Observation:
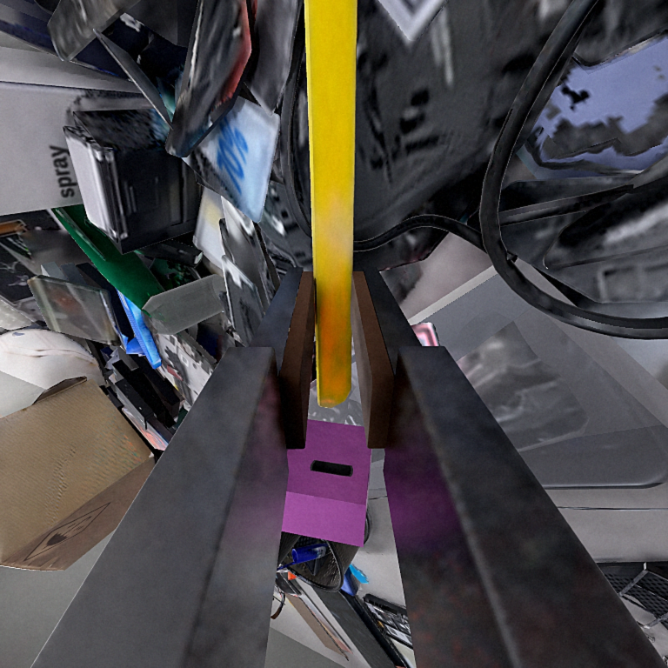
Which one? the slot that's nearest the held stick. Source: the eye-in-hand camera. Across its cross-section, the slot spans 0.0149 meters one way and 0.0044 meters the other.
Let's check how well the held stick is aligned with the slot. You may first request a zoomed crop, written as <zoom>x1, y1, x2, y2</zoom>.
<zoom>180, 280, 440, 540</zoom>
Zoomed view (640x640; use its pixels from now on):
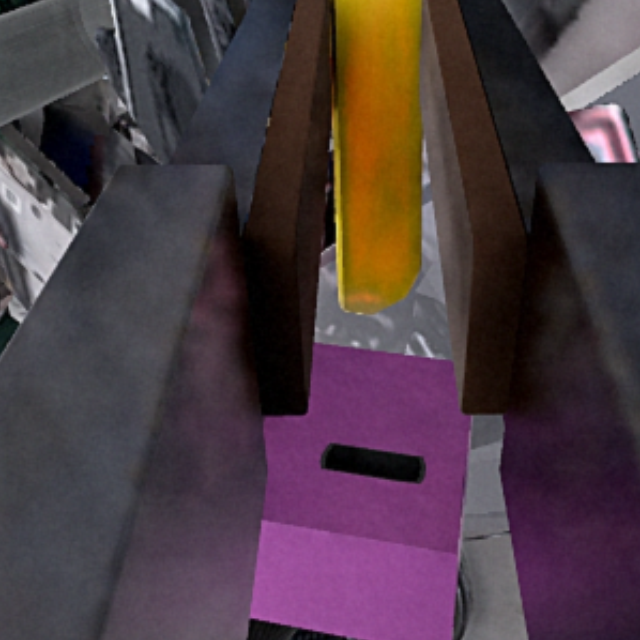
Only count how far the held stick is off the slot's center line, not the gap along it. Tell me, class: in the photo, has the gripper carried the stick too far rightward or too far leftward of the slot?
It has carried it too far rightward.
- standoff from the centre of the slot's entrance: 28.6 mm
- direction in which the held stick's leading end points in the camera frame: [0.01, 0.86, 0.51]
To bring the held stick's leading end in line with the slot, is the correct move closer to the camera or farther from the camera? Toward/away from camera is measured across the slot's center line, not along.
closer
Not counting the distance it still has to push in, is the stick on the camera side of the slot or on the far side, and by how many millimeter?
On the far side, 3.8 mm.
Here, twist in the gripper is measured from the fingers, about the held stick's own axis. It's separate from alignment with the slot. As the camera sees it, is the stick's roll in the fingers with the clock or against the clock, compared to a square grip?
against the clock
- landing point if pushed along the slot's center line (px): [382, 441]
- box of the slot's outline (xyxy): [324, 445, 420, 481]
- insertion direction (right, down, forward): [0.02, 0.85, 0.53]
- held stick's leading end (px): [378, 311]
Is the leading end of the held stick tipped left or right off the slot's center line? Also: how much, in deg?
left, 1 degree
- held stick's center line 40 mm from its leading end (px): [376, 46]
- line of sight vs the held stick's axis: 46 degrees
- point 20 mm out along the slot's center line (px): [369, 375]
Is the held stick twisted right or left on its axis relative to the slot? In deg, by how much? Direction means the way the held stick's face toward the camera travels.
right, 34 degrees
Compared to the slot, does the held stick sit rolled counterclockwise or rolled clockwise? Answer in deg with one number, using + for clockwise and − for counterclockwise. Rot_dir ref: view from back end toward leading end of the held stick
-34
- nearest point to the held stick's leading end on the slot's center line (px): [368, 332]
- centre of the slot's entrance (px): [372, 463]
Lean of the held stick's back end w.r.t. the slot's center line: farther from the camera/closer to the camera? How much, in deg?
farther, 2 degrees
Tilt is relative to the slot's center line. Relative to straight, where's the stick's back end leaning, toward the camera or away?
It's leaning away from the camera.
